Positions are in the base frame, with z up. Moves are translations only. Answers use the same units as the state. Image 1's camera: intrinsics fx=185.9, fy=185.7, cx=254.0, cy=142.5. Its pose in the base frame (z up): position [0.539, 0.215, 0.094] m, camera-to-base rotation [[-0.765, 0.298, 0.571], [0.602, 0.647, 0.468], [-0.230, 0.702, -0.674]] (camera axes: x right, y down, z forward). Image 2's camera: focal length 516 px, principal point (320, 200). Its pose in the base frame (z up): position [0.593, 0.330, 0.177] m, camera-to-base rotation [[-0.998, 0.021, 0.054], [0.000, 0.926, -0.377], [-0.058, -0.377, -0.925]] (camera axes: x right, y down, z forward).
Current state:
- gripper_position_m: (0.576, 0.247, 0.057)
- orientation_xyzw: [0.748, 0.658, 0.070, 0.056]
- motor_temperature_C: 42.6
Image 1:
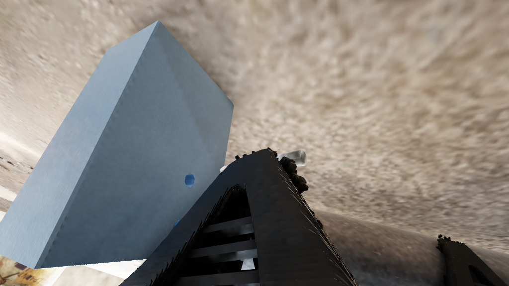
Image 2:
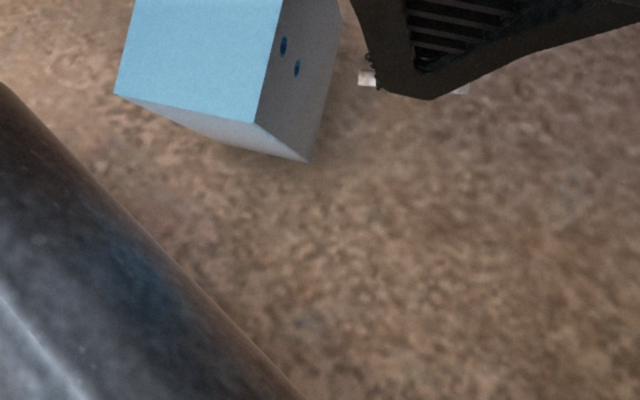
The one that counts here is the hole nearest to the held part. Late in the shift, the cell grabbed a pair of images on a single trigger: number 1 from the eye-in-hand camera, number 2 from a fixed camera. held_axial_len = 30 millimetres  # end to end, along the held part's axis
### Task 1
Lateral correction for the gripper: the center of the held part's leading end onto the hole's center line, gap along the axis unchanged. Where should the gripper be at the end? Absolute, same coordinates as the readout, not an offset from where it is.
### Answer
(0.576, 0.249, 0.058)
